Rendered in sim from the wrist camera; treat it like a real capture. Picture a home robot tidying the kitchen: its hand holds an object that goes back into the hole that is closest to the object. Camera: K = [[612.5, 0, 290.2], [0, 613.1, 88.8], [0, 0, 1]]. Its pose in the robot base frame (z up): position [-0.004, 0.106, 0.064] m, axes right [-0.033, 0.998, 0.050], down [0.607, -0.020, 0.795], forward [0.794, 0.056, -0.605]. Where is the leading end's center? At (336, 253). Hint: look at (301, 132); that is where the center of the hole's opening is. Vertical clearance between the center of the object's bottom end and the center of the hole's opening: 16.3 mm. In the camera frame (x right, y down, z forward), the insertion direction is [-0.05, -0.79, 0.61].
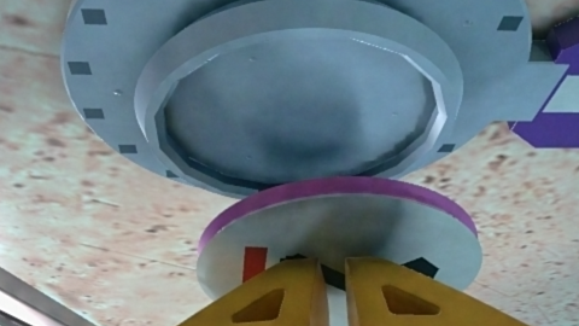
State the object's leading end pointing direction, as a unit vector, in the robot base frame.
[0.10, 0.03, -0.99]
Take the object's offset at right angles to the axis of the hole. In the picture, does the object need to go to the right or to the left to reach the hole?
It needs to go to the left.
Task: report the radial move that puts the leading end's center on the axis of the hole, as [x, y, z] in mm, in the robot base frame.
[-7.3, -4.5, 0.0]
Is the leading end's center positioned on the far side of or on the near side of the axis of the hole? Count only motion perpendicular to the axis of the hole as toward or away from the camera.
Far side
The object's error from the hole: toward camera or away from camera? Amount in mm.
Away from camera, 7.7 mm.
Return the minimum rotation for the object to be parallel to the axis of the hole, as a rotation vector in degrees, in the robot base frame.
[-2, 6, 0]
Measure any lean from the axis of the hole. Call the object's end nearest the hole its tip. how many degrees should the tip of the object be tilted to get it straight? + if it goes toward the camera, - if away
+6°
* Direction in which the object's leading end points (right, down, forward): [-0.02, -0.73, 0.68]
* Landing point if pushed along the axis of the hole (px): (327, 157)
